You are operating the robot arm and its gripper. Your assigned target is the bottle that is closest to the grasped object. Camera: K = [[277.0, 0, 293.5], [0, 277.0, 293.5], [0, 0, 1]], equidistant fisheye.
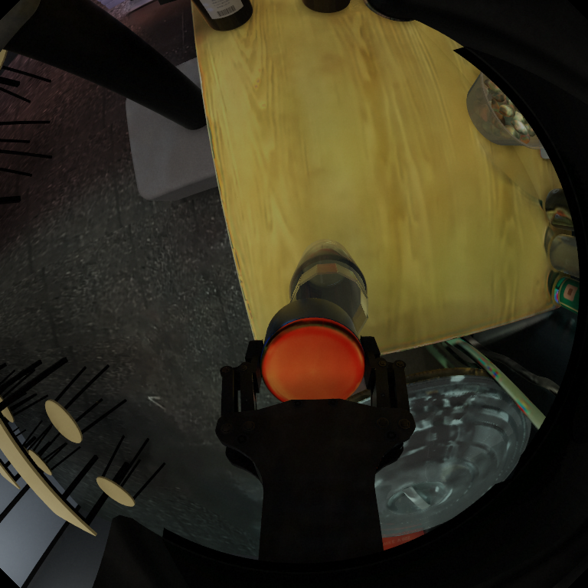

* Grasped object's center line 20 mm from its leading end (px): (312, 354)
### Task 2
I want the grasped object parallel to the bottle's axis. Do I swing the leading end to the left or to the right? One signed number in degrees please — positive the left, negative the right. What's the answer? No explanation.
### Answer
-4
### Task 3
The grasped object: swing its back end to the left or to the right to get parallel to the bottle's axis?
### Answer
Left
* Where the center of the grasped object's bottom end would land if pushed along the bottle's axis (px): (311, 335)
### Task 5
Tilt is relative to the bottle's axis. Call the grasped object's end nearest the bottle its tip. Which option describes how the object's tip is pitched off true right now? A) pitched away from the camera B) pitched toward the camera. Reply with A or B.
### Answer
A
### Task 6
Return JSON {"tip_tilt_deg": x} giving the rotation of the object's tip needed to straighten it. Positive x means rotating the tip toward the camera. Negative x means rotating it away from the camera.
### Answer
{"tip_tilt_deg": 2}
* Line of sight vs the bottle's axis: 20 degrees
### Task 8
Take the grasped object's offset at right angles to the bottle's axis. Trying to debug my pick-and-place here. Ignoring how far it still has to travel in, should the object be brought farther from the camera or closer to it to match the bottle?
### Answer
Closer
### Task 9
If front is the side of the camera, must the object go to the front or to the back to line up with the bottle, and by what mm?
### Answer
To the front, 19.5 mm.
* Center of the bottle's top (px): (329, 310)
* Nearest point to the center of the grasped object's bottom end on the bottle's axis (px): (329, 315)
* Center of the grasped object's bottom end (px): (311, 340)
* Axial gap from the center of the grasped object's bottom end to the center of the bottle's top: 9.1 mm
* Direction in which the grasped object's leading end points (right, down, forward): [0.03, -0.25, 0.97]
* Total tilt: 4 degrees
